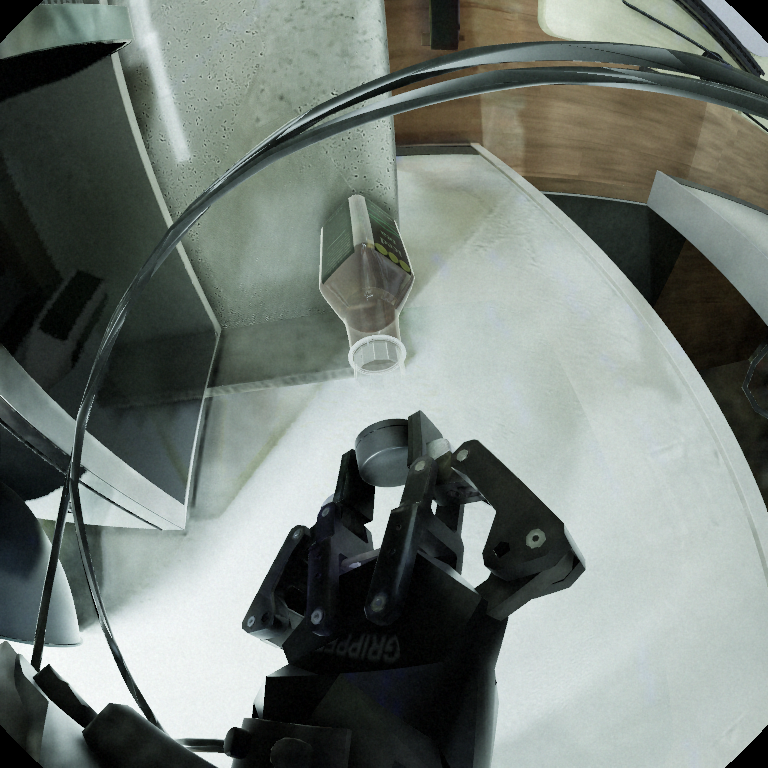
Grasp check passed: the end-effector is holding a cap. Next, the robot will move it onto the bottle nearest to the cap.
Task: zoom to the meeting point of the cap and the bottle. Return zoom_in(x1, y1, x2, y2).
zoom_in(310, 280, 510, 480)
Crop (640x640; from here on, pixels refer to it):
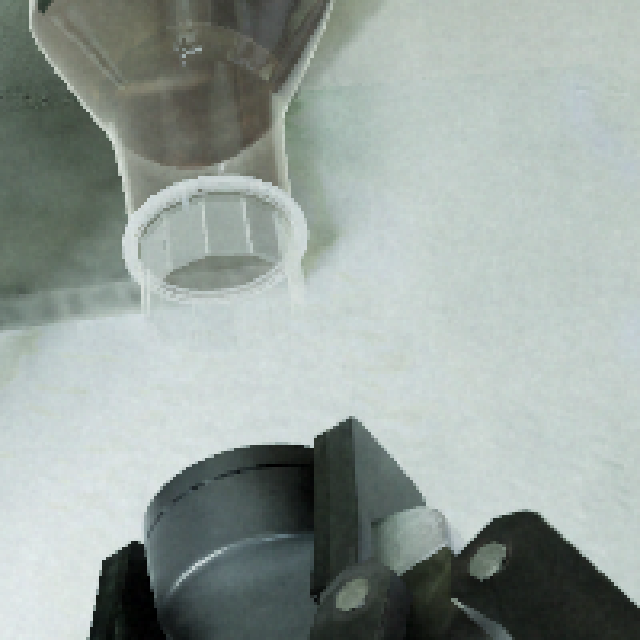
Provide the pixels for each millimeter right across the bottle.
5.0
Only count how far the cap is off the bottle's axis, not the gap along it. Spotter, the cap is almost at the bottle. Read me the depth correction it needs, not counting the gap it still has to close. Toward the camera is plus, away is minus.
-11 mm
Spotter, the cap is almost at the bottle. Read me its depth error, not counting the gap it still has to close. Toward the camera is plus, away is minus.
+11 mm
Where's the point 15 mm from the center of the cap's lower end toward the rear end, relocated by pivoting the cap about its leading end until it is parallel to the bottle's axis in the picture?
(266, 597)
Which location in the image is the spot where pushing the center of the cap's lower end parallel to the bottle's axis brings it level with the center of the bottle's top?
(220, 268)
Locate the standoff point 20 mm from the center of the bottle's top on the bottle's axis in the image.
(235, 385)
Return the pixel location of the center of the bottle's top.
(224, 304)
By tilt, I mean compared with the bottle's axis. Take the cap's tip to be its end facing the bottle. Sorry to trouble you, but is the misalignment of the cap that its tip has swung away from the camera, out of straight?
Yes
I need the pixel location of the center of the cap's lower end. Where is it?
(255, 516)
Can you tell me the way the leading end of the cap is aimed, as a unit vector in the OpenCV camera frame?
[-0.17, -0.71, 0.69]
